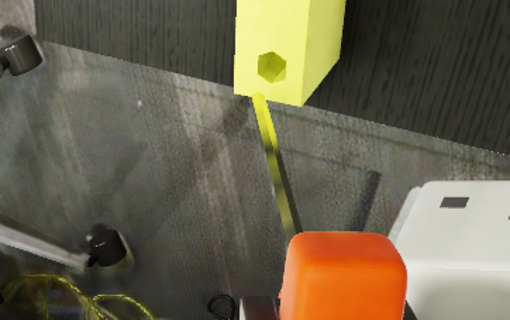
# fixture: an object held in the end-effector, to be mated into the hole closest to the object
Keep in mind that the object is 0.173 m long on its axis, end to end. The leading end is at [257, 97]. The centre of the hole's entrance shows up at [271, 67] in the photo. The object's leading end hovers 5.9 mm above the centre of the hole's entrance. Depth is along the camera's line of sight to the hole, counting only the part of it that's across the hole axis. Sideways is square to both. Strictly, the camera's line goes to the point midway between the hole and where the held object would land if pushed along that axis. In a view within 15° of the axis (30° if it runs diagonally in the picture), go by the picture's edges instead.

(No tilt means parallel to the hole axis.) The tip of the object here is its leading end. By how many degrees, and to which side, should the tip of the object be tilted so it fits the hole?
15° to the right

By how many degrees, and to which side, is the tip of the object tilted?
15° to the left

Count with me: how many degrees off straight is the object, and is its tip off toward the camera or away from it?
21 degrees, away from the camera.

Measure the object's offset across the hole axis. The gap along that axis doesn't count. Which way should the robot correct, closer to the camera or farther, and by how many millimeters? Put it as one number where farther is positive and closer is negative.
-7.8 mm

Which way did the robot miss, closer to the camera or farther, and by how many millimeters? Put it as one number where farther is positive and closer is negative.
+7.8 mm
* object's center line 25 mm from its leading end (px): [263, 126]
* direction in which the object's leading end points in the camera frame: [0.00, -0.53, 0.85]
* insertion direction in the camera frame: [0.42, -0.58, 0.69]
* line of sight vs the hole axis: 31°
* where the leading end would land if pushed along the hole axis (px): [264, 90]
